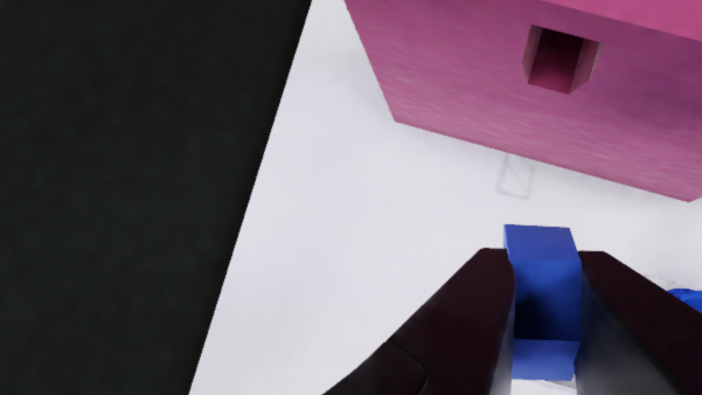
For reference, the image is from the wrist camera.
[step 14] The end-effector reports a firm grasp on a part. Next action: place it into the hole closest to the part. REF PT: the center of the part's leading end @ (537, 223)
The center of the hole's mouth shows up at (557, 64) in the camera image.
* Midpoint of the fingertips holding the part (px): (531, 286)
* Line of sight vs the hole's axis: 72°
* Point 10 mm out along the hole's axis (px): (539, 131)
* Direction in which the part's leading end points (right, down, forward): [0.02, -0.98, 0.19]
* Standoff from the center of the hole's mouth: 22 mm
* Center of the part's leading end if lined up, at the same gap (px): (516, 215)
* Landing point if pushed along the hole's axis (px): (577, 75)
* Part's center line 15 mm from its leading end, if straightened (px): (509, 327)

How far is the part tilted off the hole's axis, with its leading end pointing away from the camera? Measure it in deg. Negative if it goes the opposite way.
+1

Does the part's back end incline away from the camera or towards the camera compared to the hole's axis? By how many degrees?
1° towards

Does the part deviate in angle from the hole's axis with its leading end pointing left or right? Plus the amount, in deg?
15° left

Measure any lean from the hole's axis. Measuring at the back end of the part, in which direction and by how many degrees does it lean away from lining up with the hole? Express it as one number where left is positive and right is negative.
-15°

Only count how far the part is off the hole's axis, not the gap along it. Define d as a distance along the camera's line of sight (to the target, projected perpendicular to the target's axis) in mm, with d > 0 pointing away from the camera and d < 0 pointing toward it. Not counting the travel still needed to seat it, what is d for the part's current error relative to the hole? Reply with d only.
3

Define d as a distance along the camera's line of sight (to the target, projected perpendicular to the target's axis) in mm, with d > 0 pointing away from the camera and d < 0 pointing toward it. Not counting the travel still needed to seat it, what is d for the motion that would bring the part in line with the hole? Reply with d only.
-3
